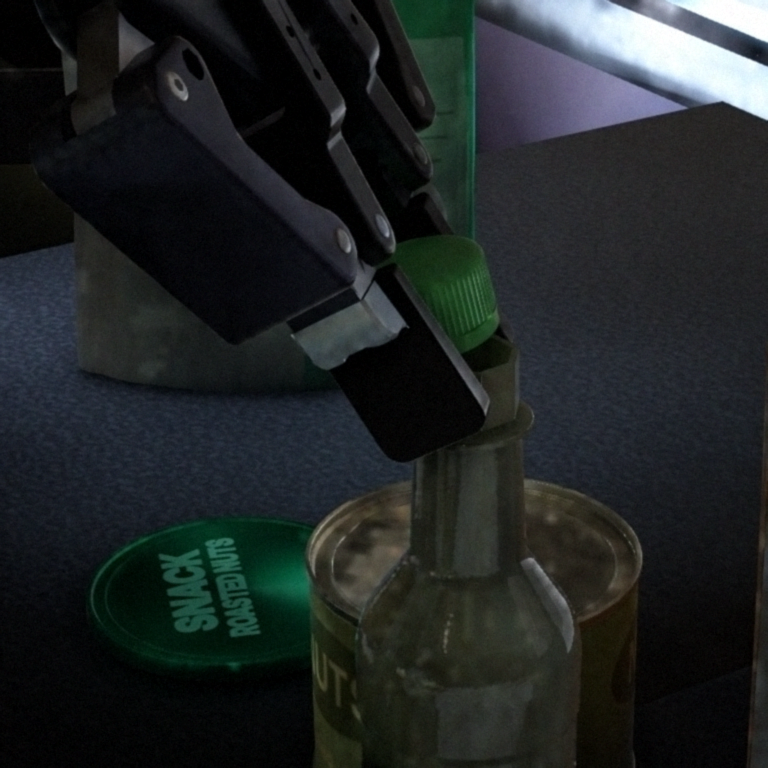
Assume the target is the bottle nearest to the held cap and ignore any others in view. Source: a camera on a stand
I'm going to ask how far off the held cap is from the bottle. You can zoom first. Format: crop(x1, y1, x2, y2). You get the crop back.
crop(310, 200, 570, 460)
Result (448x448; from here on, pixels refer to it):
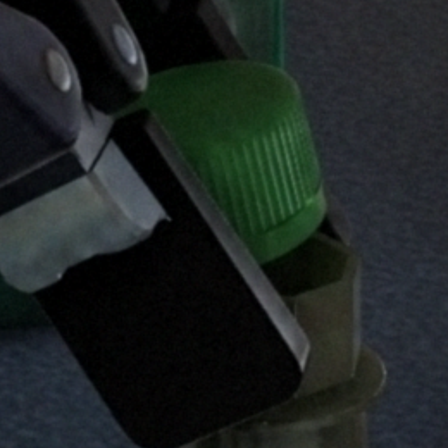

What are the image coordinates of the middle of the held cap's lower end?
(214, 229)

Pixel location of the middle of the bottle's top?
(271, 263)

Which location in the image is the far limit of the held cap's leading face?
(214, 182)

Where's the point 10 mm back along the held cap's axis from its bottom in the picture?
(194, 151)

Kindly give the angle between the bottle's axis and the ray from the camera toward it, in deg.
65

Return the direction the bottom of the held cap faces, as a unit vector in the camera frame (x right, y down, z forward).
[0.23, 0.88, 0.43]

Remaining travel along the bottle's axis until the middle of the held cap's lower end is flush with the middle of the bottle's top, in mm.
3.4 mm

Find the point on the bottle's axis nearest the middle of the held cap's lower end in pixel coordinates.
(271, 236)

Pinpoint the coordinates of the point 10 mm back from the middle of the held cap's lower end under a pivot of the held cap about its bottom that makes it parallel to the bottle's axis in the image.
(213, 149)

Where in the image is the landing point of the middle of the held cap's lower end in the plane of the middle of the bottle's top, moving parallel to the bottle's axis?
(214, 257)

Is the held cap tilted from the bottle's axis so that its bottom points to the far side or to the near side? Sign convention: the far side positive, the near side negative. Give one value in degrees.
1

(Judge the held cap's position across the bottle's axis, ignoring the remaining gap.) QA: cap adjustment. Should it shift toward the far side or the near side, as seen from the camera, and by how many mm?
Near side, 1.9 mm

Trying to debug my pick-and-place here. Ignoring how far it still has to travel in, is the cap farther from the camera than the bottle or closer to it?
Farther

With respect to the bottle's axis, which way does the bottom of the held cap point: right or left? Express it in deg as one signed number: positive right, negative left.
12
